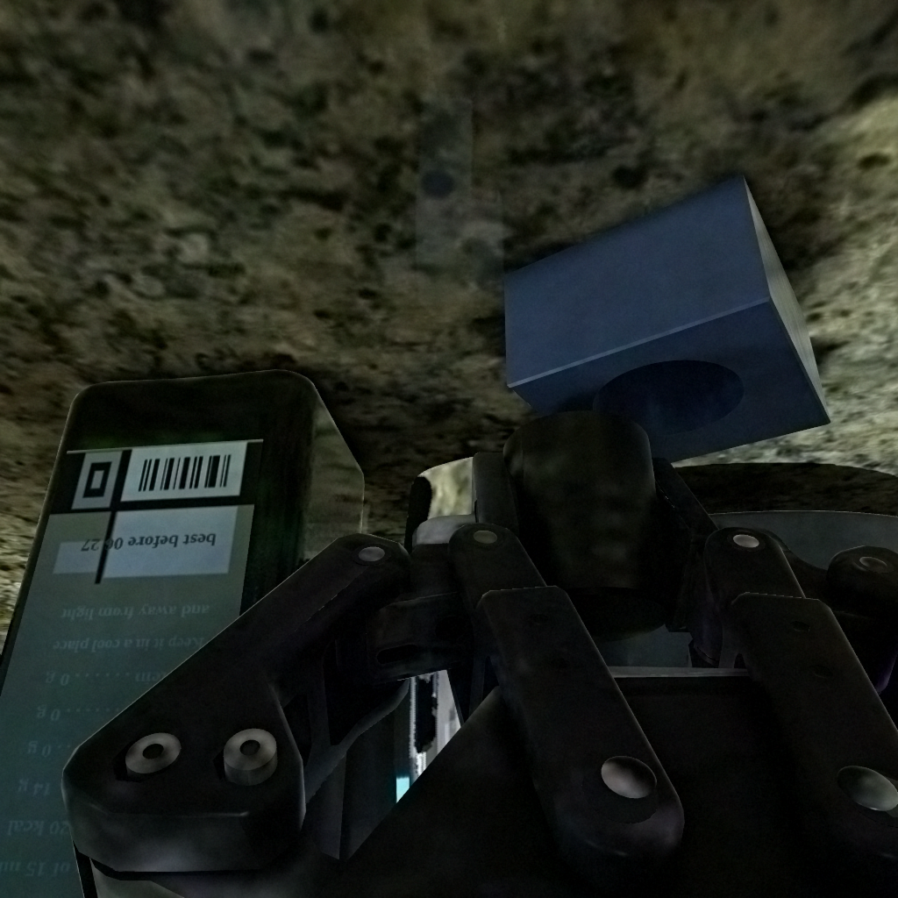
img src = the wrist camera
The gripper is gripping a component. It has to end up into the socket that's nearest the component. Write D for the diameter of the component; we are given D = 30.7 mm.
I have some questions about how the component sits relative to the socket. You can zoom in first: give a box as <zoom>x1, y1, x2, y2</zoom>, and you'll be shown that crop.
<zoom>250, 230, 800, 780</zoom>
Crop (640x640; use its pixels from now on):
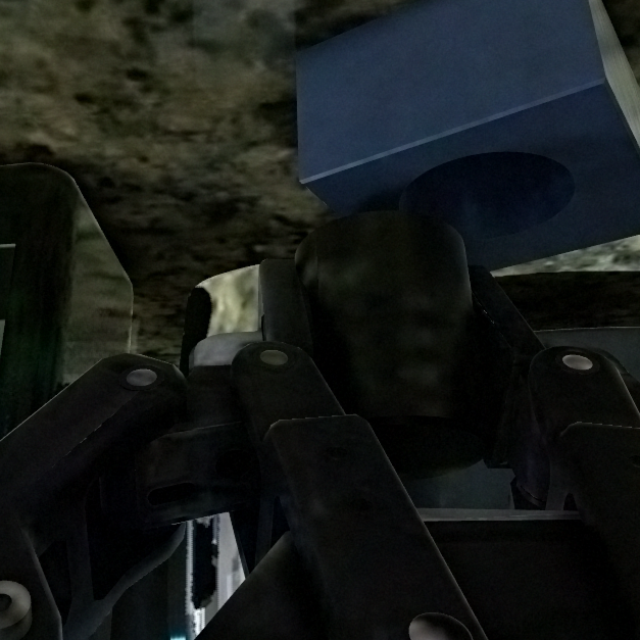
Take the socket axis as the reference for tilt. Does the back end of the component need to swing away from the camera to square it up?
Yes
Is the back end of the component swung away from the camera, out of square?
No
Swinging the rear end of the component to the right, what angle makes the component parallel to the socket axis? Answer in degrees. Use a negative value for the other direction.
-1
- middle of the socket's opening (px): (485, 199)
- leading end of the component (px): (378, 256)
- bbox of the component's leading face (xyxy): [294, 210, 464, 296]
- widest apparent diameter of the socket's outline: 177 px
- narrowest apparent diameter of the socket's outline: 85 px
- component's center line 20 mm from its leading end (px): (387, 356)
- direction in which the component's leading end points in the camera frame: [0.01, -0.86, 0.51]
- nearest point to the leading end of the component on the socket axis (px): (491, 247)
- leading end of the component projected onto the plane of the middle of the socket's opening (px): (375, 209)
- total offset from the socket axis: 2.0 cm
